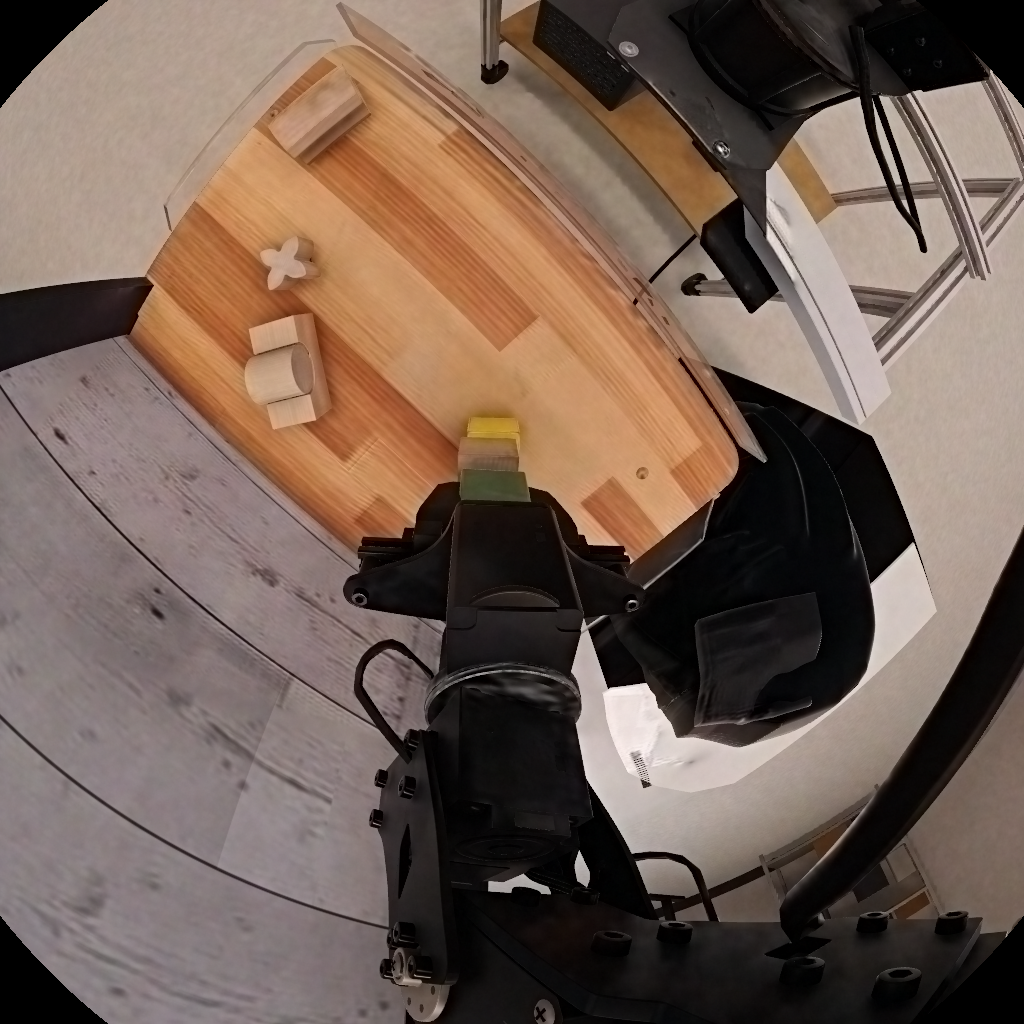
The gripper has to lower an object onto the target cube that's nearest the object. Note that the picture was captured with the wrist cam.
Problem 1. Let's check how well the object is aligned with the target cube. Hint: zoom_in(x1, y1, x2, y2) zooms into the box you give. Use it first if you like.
zoom_in(430, 430, 550, 550)
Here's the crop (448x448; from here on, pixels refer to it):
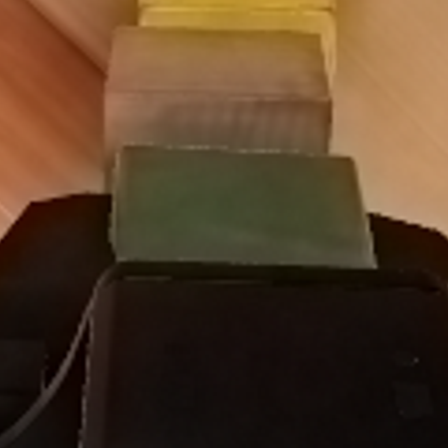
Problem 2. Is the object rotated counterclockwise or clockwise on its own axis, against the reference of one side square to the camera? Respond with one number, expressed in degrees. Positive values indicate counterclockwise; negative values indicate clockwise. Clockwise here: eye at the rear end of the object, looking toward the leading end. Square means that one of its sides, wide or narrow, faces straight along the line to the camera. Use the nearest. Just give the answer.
-6
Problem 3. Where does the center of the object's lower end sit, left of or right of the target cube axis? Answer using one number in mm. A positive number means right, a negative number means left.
2
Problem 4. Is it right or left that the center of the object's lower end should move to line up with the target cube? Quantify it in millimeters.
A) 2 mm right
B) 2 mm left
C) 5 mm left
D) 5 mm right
B
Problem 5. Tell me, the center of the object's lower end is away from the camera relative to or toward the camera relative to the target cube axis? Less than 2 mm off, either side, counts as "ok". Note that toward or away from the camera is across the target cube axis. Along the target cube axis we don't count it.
ok
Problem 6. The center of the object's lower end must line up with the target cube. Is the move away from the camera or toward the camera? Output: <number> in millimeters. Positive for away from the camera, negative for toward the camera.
0
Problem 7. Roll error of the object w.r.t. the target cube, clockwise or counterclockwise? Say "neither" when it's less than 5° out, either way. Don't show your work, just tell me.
neither
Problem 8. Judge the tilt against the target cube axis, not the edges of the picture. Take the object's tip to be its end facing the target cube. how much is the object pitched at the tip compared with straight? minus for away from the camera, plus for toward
+5°
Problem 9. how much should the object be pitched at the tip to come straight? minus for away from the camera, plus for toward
-5°
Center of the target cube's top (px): (214, 199)
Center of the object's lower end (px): (229, 251)
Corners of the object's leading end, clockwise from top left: (117, 139), (357, 152), (333, 354), (109, 344)
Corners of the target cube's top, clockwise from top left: (102, 92), (334, 100), (320, 301), (100, 294)
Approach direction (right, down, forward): [-0.05, -0.45, 0.89]
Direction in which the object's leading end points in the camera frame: [-0.06, -0.53, 0.85]
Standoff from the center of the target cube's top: 16 mm
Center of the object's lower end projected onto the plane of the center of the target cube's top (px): (228, 199)
